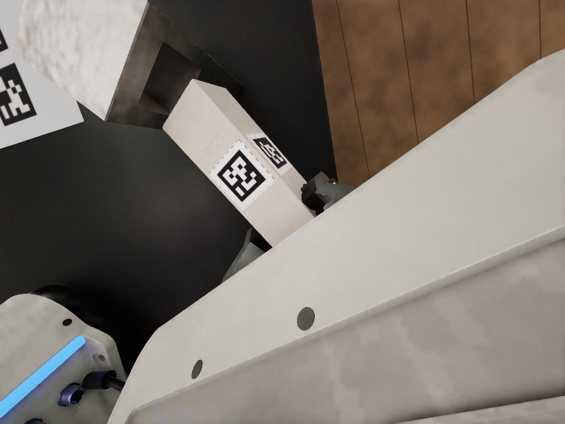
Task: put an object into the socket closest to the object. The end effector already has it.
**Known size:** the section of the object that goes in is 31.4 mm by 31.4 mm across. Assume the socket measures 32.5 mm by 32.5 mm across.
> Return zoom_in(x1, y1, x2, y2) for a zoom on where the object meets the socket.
zoom_in(60, 0, 410, 350)
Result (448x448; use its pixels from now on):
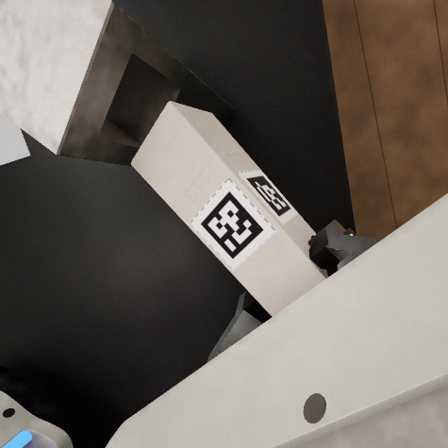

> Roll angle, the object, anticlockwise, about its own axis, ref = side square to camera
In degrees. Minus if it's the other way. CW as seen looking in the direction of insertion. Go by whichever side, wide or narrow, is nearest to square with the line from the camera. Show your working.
Across its leading end, its midline runs from [154, 162] to [192, 106]
Square to the camera, that would run from [146, 160] to [199, 111]
So it's rolled about 25° anticlockwise
So: +25

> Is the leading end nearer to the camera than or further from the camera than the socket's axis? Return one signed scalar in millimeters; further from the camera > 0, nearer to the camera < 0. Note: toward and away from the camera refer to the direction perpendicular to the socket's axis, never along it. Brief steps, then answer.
Leading end at [172, 136], socket at [143, 110]
Gap along the axis ≈ 14.0 mm
Pushed straight in, it lands at [146, 116]
Its miss has a component of 6.1 px further from the camera
Scale that way ≈ 1.7 px/mm
Offset = 6.1 / 1.7 = 3.6 mm
So: +3.6

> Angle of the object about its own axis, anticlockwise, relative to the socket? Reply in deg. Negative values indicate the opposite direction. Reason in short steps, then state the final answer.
Across its leading end, its midline runs from [154, 162] to [192, 106]
Matched to the socket, that would run from [151, 162] to [195, 107]
So it's rolled about 9° anticlockwise
So: +9

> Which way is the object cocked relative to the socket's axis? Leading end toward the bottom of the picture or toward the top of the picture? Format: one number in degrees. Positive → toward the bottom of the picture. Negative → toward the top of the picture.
-12

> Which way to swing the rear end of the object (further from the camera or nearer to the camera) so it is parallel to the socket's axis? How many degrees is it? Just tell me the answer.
Nearer, 4 deg

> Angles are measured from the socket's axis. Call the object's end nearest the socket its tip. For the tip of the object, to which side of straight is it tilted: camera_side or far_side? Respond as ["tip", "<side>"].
["tip", "camera_side"]

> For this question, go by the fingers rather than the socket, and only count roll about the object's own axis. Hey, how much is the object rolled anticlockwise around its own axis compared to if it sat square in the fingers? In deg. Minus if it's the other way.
+1

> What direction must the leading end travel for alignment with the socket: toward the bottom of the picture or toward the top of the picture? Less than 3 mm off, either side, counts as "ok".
ok
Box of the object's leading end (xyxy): [128, 99, 211, 163]
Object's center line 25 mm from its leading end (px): [212, 180]
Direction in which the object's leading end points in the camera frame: [-0.66, -0.74, -0.11]
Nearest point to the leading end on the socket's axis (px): [170, 130]
